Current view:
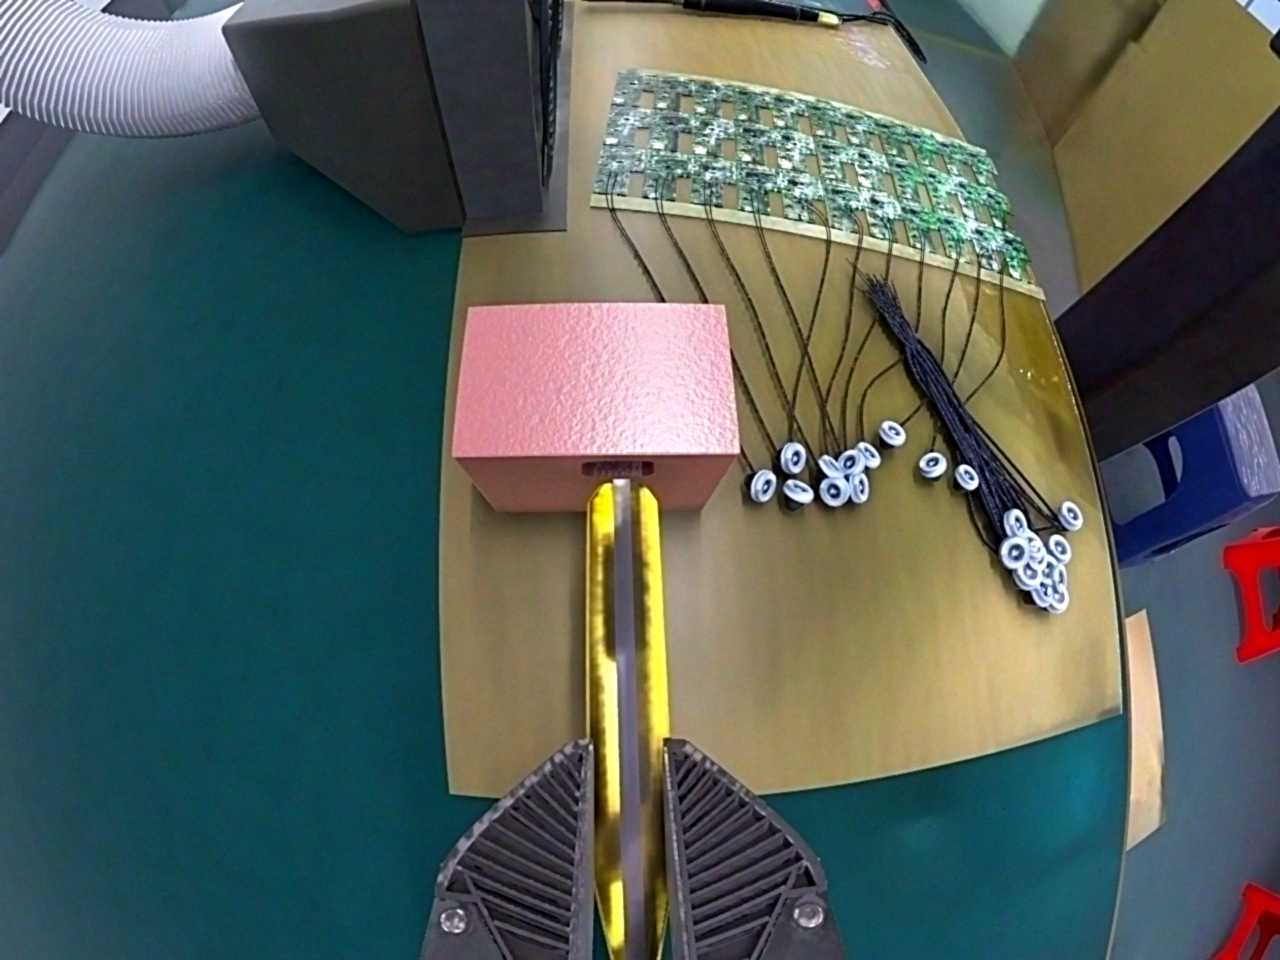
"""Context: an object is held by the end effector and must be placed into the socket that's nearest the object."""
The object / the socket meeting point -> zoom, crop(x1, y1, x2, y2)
crop(440, 420, 810, 790)
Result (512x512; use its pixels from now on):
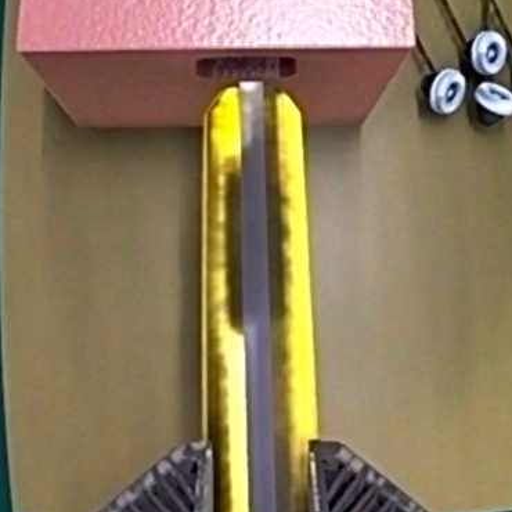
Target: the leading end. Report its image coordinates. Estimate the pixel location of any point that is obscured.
(251, 97)
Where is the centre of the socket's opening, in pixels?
(246, 67)
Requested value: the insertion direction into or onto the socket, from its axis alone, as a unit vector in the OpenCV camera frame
[-0.03, -0.96, 0.29]
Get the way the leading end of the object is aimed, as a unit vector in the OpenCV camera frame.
[-0.03, -0.85, 0.53]
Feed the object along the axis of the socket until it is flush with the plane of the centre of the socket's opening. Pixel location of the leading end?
(251, 59)
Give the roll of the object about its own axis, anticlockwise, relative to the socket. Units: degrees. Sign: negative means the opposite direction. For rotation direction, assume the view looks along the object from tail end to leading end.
2
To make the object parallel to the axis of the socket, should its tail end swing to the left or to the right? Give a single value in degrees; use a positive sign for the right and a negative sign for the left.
0
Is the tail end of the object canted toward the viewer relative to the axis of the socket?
Yes
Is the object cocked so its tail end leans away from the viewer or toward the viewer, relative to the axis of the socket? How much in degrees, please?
15° toward
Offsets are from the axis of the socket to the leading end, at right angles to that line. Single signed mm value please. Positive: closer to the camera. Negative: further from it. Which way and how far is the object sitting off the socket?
5
